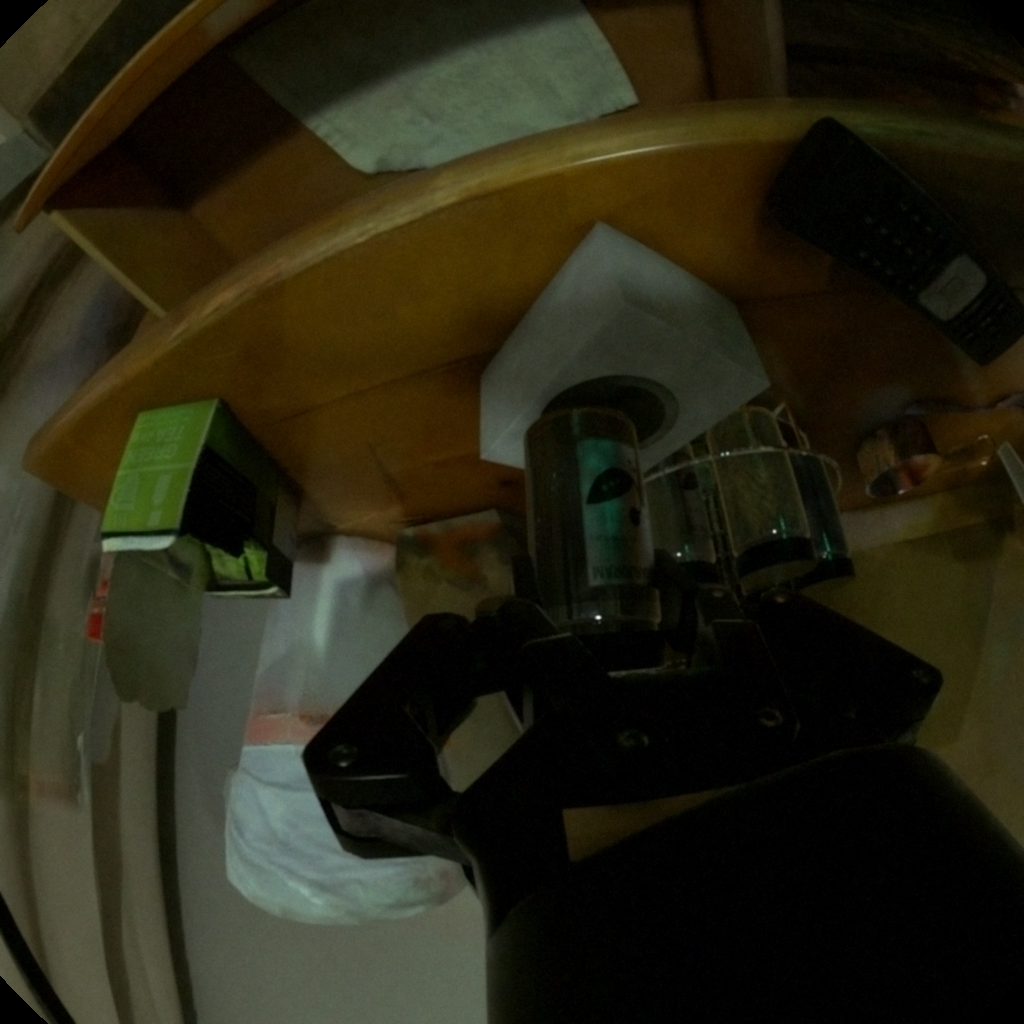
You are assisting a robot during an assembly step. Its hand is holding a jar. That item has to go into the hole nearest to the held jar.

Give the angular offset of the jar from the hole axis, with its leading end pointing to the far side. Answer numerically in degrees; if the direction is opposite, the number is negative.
-4.0

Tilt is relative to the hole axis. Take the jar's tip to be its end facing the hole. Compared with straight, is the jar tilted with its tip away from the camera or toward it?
It's tilted with its tip toward the camera.

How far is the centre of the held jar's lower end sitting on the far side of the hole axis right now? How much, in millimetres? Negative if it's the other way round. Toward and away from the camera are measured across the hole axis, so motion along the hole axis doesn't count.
-6.9

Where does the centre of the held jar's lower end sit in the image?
(579, 433)

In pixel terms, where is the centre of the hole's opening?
(609, 421)

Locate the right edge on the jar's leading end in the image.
(633, 426)

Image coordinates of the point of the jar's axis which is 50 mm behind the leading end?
(591, 558)

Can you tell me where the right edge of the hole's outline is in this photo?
(666, 414)

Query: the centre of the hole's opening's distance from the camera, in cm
19.8 cm

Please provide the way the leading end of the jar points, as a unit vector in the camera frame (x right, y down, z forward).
[-0.04, -0.93, 0.35]

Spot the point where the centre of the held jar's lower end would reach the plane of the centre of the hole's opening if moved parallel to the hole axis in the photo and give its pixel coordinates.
(576, 416)

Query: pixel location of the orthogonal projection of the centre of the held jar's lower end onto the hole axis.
(612, 438)

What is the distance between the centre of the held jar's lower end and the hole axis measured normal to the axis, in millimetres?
14.7 mm
